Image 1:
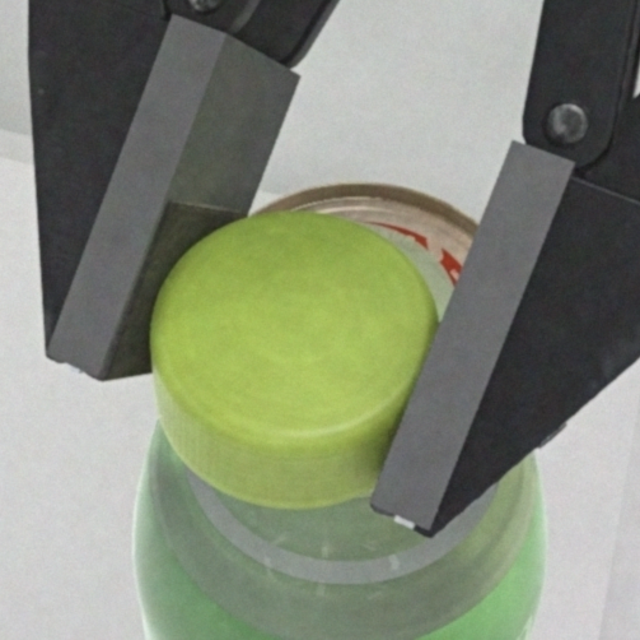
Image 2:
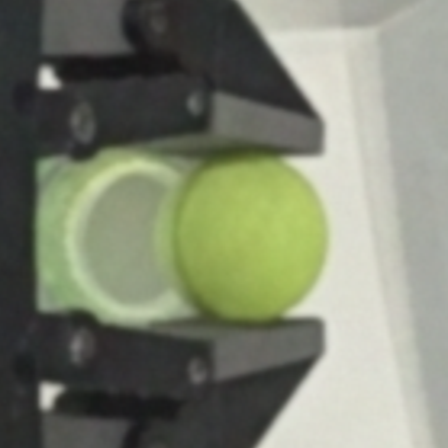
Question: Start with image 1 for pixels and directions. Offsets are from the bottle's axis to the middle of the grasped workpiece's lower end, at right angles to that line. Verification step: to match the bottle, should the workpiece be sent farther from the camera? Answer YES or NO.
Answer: YES
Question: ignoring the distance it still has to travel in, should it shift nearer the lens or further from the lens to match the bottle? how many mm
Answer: further from the lens, 13.3 mm
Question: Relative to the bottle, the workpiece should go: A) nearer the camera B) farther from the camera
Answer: B
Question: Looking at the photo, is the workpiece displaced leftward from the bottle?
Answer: Yes
